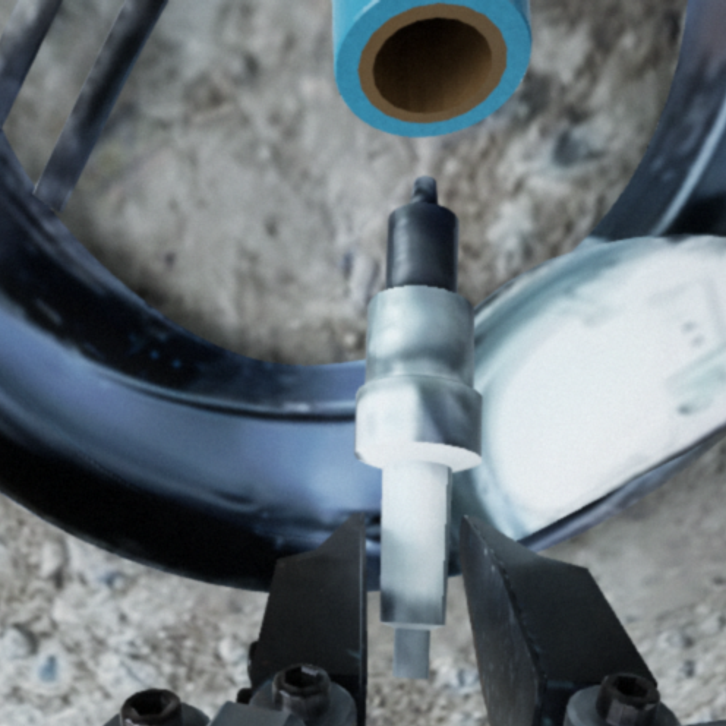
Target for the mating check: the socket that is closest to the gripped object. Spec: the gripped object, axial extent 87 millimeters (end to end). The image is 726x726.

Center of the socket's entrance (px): (431, 69)
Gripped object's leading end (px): (424, 182)
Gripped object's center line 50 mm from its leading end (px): (417, 460)
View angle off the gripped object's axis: 57°
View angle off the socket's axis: 49°
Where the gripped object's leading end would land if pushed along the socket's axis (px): (418, 37)
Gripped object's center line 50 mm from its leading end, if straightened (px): (437, 458)

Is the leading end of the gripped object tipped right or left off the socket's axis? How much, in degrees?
Right, 4°

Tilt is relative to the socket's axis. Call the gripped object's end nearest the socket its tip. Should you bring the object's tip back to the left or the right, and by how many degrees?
The left, 4°

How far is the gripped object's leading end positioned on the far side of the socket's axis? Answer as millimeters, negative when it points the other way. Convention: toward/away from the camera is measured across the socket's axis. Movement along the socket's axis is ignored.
-7.6

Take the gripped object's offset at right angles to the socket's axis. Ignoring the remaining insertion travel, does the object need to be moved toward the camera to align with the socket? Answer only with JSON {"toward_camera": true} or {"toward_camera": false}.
{"toward_camera": false}

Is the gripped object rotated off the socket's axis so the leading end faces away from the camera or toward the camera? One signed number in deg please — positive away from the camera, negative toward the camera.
-1

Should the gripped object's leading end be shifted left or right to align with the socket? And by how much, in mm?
Right, 2.2 mm

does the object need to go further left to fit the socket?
no
